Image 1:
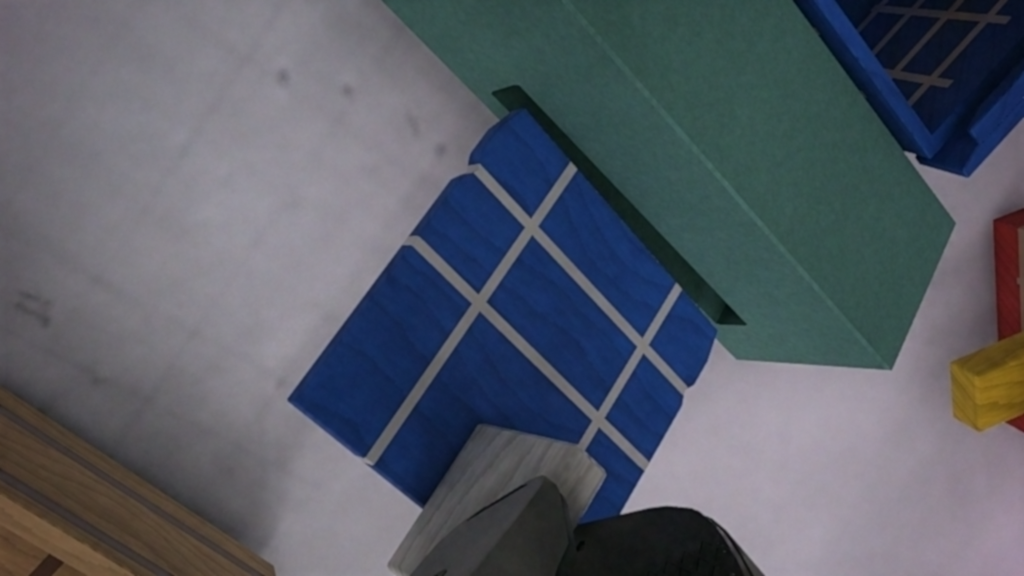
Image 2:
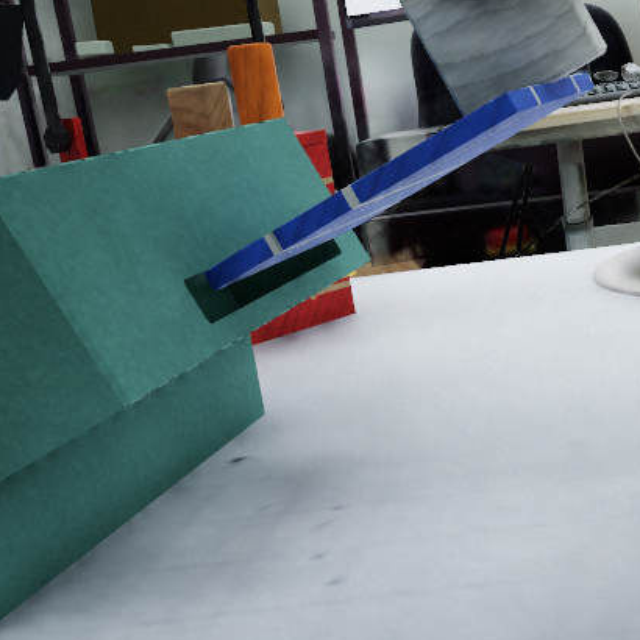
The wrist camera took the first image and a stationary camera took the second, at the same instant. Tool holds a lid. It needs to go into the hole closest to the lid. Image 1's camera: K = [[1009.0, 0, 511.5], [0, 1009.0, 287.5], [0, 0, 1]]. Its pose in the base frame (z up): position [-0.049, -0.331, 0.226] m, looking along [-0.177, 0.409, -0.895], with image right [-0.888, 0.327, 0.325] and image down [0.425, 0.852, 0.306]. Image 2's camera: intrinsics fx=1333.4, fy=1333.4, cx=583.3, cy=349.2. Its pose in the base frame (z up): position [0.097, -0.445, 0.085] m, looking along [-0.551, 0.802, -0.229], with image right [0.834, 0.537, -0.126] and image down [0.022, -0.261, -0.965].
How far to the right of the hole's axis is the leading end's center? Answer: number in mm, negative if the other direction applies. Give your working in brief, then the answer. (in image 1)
Leading end at (622,227), hole at (627,216)
Gap along the axis ≈ 3.5 mm
Pushed straight in, it lands at (630,213)
Its miss has a component of 1.6 px to the right
Scale that way ≈ 4.97 px/mm
Offset = 1.6 / 4.97 = 0.3 mm
Answer: +0.3
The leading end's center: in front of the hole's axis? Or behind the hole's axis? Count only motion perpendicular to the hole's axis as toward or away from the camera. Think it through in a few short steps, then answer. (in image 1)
Image 1: leading end at (622,227), hole at (627,216)
Image 2: leading end at (281,251), hole at (273,265)
Let g be the gap along the axis, d the offset away from image 1's camera, and s the offset to the right in image 1
s ≈ 0.3 mm
In image 1 it looks 2.3 mm out along the axis: 0.89 g + 0.45 d = 2.3
In image 2 it looks -1.6 mm across the axis (down is positive): 0.86 d - 0.51 s = -1.6
Solving: g = 3.4 mm, d = -1.7 mm
Answer: in front
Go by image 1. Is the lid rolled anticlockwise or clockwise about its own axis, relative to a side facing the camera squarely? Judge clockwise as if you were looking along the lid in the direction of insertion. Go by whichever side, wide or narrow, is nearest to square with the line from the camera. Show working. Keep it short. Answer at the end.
Across its leading end, its midline runs from (517,107) to (713,331)
Square to the camera, that would run from (482,137) to (766,319)
So it's rolled about 32° clockwise
Answer: clockwise
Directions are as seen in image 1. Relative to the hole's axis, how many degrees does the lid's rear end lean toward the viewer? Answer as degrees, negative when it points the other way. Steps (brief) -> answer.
Leading end at (622,227)
50 mm back along its center line: (488,434)
If it were straight, that would be at (498,441)
The difference has a component of 0.9 px toward the viewer
At about 1.19 px/mm, that's 0.9 / 1.19 = 0.8 mm
Its rear end leans asin(0.8 / 50) = 1° that way, so its leading end points away from the viewer
Answer: +1
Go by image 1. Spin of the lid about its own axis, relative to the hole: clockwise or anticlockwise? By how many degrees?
1° clockwise
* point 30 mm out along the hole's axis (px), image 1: (556,337)
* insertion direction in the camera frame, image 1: [0.49, -0.80, 0.34]
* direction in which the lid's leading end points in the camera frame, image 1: [0.53, -0.77, 0.36]
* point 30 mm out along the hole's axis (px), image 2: (390,194)
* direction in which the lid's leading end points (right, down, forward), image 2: [-0.85, 0.44, 0.29]
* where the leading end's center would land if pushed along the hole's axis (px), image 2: (267,259)
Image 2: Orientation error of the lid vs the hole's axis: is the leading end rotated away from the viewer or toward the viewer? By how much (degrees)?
3° away
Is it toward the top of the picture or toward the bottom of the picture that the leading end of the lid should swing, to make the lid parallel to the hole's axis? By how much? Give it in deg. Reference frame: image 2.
1° down
